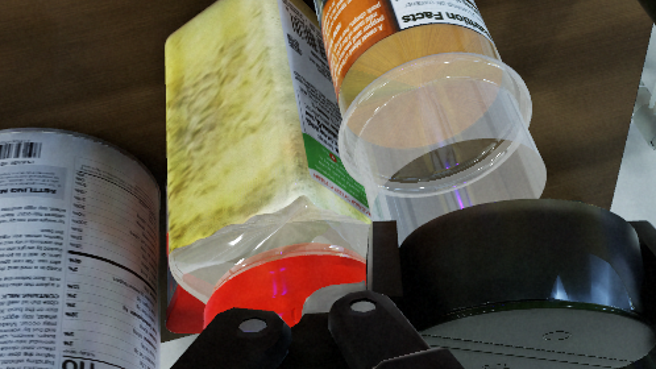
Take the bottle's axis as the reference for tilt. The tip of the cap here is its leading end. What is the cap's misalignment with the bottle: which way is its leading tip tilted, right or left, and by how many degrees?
Right, 14 degrees

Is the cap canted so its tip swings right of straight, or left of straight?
Right

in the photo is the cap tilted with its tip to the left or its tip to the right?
right

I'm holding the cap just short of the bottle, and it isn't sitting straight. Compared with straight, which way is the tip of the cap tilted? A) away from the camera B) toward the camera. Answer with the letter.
B

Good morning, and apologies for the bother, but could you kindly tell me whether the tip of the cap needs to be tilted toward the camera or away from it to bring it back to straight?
Away

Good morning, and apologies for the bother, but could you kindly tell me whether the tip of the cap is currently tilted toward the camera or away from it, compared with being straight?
Toward

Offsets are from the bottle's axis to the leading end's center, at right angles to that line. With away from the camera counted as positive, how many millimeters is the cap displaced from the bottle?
-2.2 mm

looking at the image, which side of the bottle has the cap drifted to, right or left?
right

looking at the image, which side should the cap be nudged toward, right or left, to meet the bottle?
left

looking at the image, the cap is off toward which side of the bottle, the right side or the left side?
the right side
